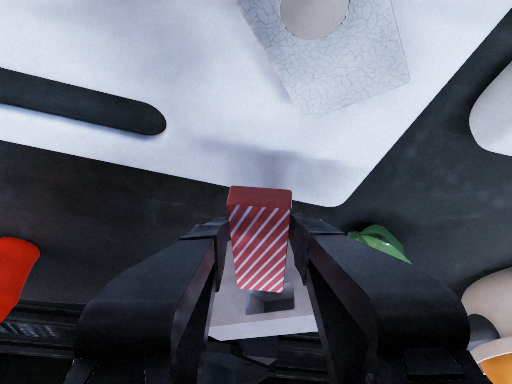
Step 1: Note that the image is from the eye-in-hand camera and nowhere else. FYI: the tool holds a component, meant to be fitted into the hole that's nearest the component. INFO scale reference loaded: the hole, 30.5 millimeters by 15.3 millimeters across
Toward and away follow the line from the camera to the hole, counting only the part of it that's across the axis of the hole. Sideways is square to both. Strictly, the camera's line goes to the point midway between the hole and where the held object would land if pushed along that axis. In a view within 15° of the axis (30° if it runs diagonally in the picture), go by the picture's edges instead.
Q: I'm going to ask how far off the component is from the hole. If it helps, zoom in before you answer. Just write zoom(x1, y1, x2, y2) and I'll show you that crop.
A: zoom(130, 150, 360, 380)
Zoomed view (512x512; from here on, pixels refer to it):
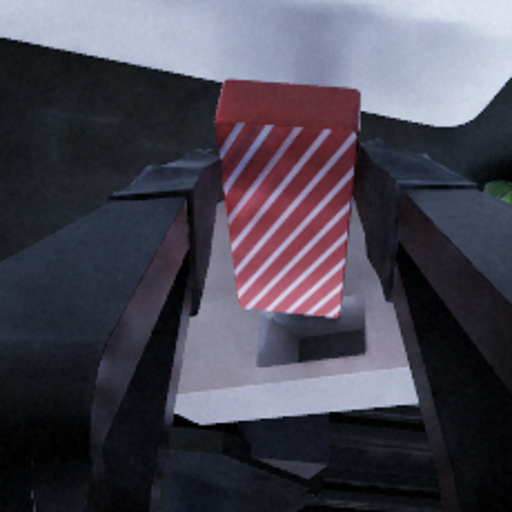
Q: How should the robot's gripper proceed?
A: Swing the component's tail end 19.3° down in the image and 20.1° away from the camera, pivoting on its leading end. Twist it 3.3° counterclockwise, as seen from its tail end. Move the component 4.2 mm down in the image and 3.8 mm toward the camera. Then guide it straight in.
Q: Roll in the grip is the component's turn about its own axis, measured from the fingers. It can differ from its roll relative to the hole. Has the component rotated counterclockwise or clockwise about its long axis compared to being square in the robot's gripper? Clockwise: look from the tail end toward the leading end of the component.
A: Clockwise
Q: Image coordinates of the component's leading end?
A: (290,295)
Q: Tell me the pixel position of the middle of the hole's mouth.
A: (310,331)
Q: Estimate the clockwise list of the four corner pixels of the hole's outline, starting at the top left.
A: (259,310), (365,293), (366,354), (256,368)
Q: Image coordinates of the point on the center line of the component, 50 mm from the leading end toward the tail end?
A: (289,185)
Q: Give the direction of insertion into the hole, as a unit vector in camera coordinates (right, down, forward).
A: [0.48, 0.54, 0.69]
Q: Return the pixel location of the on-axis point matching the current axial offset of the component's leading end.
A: (291,317)
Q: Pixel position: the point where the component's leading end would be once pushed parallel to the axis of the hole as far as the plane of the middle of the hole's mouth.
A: (309,309)
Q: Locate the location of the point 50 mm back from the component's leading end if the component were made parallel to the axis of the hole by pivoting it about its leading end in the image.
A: (176,206)
